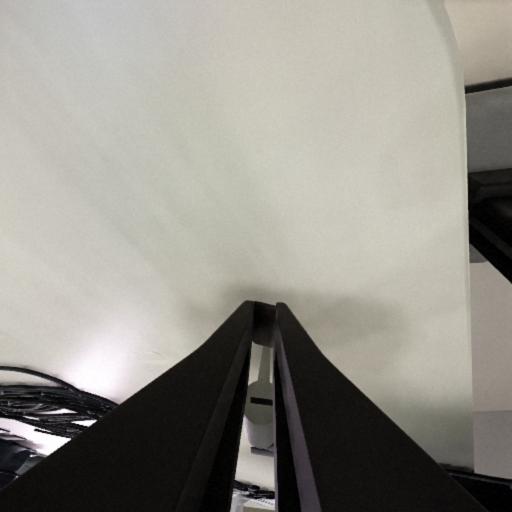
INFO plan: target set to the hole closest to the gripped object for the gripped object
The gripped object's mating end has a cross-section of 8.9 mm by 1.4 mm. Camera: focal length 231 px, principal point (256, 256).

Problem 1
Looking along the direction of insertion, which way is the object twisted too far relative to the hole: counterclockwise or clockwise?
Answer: clockwise

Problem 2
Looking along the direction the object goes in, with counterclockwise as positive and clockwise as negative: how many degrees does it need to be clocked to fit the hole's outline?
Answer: 12.6°

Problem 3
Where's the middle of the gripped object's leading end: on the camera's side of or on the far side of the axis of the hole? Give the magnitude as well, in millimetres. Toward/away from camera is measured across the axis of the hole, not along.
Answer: Far side, 9 mm

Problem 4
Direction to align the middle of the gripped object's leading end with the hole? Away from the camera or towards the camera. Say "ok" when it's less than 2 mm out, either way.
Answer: Towards

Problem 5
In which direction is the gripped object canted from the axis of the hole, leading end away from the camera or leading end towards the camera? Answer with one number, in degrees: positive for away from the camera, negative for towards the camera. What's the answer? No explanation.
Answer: -7.4

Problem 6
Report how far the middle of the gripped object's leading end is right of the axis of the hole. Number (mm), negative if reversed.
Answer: 0

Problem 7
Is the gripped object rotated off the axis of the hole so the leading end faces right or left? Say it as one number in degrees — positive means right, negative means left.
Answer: -0.2
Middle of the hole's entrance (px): (261, 401)
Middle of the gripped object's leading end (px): (263, 344)
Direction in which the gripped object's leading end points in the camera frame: [0.00, 0.86, 0.52]
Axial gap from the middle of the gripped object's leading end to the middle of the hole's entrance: 28 mm
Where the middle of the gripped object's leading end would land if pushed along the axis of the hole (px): (262, 378)
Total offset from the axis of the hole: 9 mm
